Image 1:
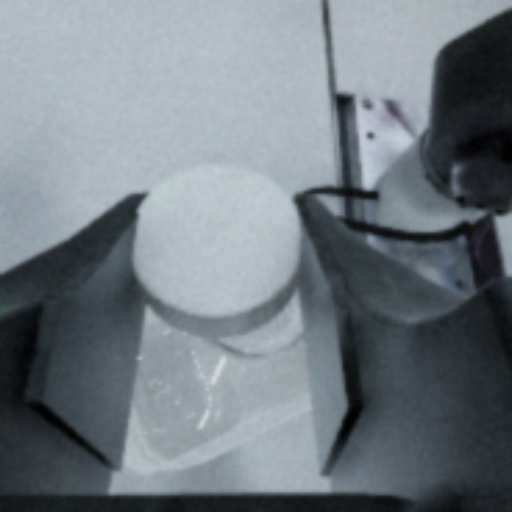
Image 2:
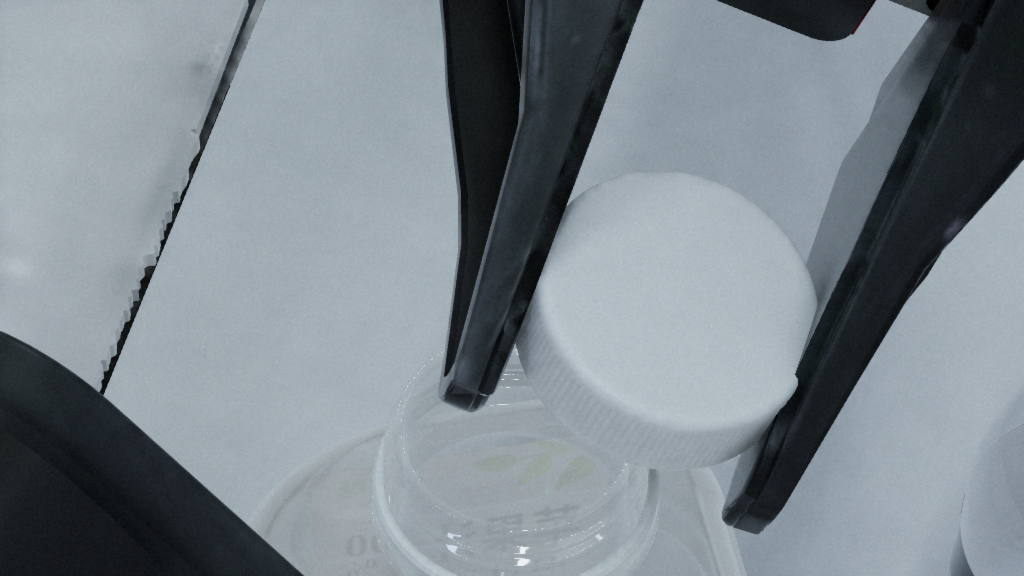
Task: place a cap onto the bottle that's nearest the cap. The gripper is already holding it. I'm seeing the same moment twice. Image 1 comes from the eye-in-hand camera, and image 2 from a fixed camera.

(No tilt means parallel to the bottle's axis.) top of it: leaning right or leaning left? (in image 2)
right
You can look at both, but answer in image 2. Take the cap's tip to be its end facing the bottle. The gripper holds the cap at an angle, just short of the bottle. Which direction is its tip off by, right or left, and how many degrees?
Left, 14 degrees
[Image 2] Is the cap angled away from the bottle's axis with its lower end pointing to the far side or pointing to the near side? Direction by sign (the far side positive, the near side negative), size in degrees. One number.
9
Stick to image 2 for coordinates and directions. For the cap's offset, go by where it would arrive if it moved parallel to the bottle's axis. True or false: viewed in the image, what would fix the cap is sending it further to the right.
False
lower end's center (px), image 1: [218, 258]
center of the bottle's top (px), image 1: [264, 276]
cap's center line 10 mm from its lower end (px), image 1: [216, 238]
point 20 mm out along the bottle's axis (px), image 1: [287, 251]
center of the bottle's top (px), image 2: [517, 428]
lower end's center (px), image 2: [654, 338]
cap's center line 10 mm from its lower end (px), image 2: [676, 303]
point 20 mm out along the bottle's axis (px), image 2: [520, 340]
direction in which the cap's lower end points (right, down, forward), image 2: [-0.25, 0.47, 0.85]
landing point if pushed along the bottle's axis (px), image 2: [646, 431]
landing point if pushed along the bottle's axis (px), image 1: [202, 285]
